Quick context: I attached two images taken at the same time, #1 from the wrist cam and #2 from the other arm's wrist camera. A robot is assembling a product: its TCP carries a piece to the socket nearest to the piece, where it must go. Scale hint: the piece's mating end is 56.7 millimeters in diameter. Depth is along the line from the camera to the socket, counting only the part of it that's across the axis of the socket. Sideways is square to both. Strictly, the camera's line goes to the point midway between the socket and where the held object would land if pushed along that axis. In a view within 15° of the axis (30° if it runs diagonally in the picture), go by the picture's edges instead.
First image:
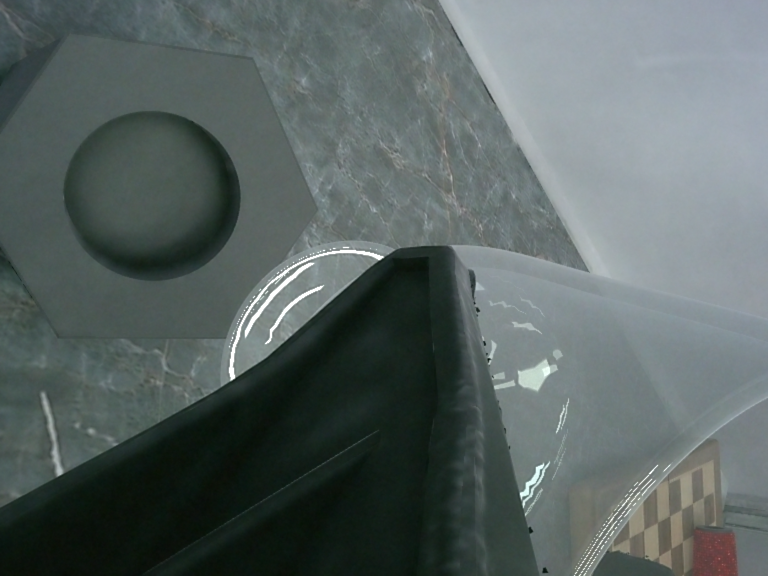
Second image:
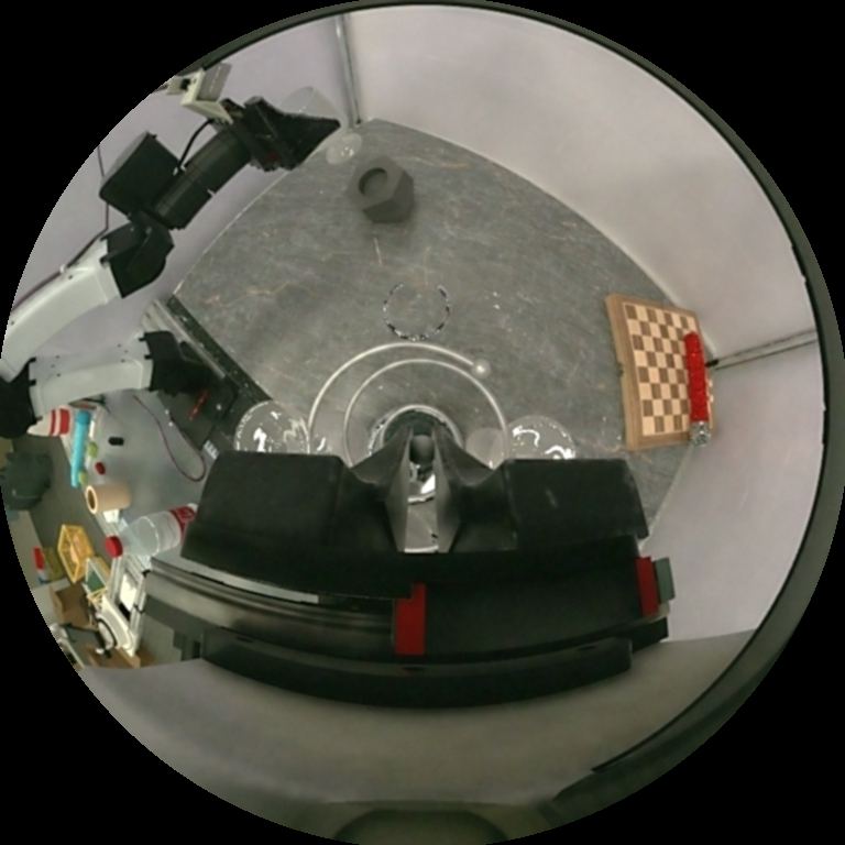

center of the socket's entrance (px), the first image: [155, 198]
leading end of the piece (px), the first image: [341, 363]
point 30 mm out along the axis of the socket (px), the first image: [166, 213]
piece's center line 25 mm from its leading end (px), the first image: [389, 398]
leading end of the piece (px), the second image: [344, 149]
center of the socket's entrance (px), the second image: [372, 181]
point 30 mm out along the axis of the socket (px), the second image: [363, 174]
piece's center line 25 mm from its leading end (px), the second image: [334, 140]
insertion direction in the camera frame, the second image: [0.38, -0.27, 0.89]
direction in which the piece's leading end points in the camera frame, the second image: [0.34, -0.19, 0.92]
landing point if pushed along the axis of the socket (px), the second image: [387, 182]
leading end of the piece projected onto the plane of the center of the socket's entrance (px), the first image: [233, 246]

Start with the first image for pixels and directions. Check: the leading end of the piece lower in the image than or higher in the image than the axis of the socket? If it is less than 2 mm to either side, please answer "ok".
lower

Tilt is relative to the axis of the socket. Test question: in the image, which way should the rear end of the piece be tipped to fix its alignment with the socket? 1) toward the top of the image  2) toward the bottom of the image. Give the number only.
2

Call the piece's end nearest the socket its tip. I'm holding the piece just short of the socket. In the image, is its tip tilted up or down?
Down

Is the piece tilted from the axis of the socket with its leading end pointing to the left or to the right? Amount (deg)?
3.4° left

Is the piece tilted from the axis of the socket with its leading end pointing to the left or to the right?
left

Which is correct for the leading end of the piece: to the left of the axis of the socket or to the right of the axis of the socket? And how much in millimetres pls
26.1 mm right
